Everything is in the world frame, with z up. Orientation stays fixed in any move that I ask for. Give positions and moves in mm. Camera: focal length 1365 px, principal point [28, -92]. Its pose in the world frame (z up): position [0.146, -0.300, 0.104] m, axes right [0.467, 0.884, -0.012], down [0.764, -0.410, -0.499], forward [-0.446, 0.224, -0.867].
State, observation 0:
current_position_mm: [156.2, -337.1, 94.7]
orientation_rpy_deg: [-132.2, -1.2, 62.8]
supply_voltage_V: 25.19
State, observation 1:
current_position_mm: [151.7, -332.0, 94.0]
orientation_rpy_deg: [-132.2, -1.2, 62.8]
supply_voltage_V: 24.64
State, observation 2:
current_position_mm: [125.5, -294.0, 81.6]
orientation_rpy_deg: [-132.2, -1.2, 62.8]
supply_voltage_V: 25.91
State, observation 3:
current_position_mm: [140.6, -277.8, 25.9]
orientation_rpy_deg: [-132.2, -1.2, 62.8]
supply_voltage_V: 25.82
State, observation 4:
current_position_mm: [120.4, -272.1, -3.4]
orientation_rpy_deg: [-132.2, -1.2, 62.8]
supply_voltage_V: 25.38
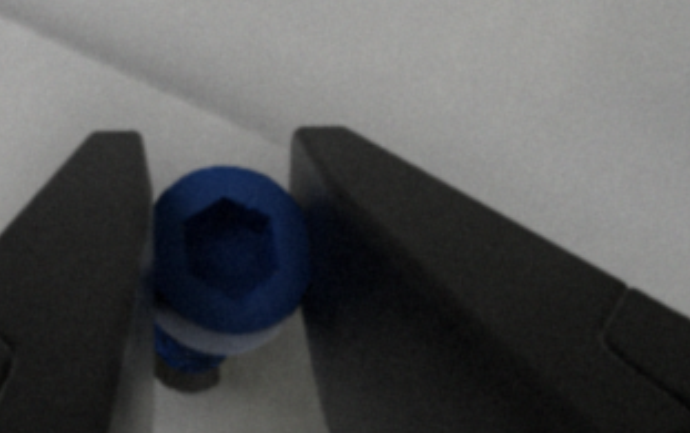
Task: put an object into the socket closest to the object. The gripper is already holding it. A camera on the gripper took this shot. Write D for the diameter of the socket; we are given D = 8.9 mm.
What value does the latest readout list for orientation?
[-132.2, -1.2, 62.8]
